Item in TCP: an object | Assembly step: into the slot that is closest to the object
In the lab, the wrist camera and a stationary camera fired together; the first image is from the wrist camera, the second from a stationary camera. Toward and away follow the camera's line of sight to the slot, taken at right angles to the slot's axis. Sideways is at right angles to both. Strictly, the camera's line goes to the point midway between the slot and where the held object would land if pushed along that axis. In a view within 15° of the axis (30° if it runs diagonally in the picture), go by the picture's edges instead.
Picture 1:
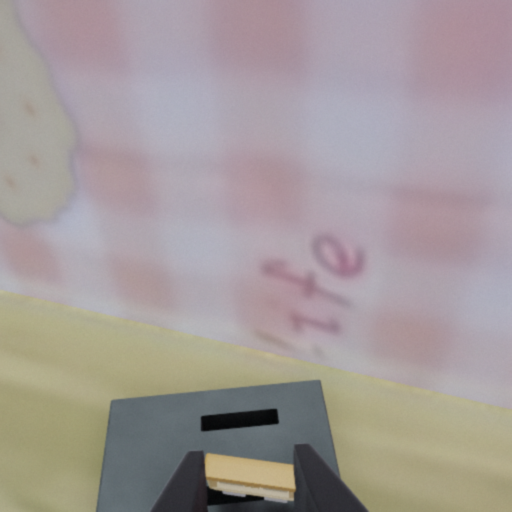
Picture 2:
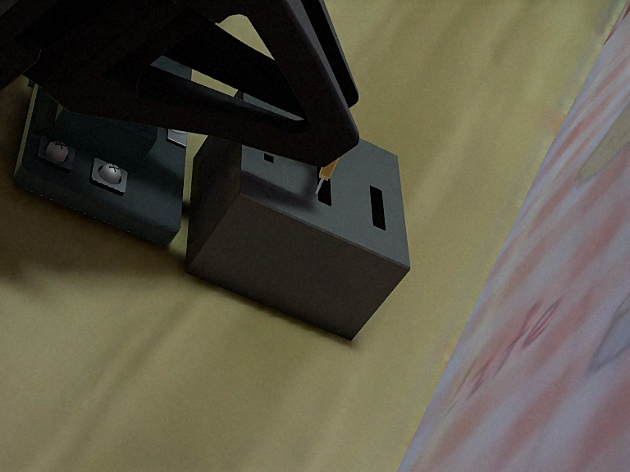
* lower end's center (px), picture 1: (255, 497)
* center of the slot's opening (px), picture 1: (244, 492)
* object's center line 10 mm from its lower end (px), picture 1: (253, 483)
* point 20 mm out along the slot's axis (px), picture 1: (238, 444)
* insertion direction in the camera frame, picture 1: [0.05, 0.75, 0.66]
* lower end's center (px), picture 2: (320, 181)
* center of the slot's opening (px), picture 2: (324, 183)
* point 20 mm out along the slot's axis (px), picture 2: (360, 133)
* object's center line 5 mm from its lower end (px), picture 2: (326, 167)
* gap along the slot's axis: 0.0017 m
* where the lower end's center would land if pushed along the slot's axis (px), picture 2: (317, 185)
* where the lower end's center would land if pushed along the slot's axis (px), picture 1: (255, 500)
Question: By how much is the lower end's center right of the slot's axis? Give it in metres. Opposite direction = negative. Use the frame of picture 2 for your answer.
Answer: -0.0011
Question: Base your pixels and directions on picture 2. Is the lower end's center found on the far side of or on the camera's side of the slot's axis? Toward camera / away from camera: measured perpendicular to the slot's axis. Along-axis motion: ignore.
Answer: camera's side
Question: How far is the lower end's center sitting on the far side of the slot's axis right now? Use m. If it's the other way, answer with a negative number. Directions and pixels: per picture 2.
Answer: -0.0029
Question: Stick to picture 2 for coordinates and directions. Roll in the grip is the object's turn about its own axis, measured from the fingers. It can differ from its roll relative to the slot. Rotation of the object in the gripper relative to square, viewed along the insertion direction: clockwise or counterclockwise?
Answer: Clockwise
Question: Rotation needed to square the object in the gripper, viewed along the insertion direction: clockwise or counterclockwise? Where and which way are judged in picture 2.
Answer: Counterclockwise
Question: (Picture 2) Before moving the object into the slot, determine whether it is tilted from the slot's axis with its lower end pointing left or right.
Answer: right
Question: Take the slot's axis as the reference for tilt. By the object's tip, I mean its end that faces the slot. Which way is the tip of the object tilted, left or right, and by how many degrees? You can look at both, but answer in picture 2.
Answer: Right, 10 degrees
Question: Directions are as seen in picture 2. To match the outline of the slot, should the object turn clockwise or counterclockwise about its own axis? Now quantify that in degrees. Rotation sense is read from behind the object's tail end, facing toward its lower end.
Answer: 13 deg counterclockwise
